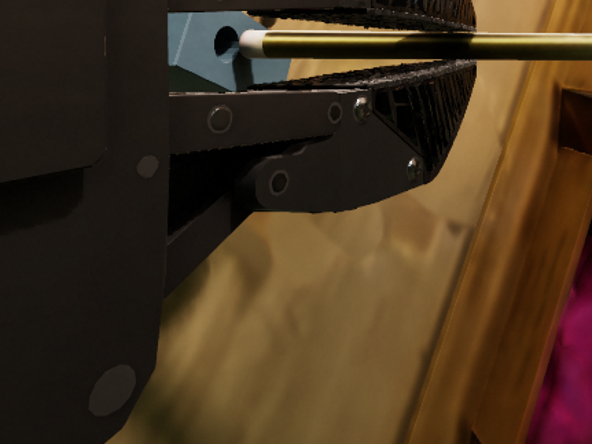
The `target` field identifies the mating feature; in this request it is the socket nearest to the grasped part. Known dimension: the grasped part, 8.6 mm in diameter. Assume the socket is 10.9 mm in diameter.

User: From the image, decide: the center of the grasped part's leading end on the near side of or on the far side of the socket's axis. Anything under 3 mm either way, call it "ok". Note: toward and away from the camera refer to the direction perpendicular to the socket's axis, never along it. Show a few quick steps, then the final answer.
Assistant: Leading end at [245, 44], socket at [227, 44]
Gap along the axis ≈ 2.0 mm
Pushed straight in, it lands at [238, 44]
Its miss has a component of 11.7 px to the far side
Scale that way ≈ 2.25 px/mm
Offset = 11.7 / 2.25 = 5.2 mm
Final answer: Far side
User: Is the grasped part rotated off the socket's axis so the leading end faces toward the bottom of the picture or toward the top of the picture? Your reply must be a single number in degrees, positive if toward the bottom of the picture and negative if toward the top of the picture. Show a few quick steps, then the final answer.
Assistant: Leading end at [245, 44]
50 mm back along its center line: [418, 45]
If it were straight, that would be at [417, 46]
The difference has a component of 0.3 px toward the top of the picture
At about 3.21 px/mm, that's 0.3 / 3.21 = 0.1 mm
Its tail end leans asin(0.1 / 50) = 0° that way
Final answer: 0
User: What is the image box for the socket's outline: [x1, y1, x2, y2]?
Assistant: [214, 26, 239, 62]
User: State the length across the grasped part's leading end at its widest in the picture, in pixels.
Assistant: 28
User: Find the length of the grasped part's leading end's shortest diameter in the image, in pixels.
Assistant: 18
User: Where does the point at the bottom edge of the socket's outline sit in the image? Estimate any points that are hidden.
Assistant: [226, 63]
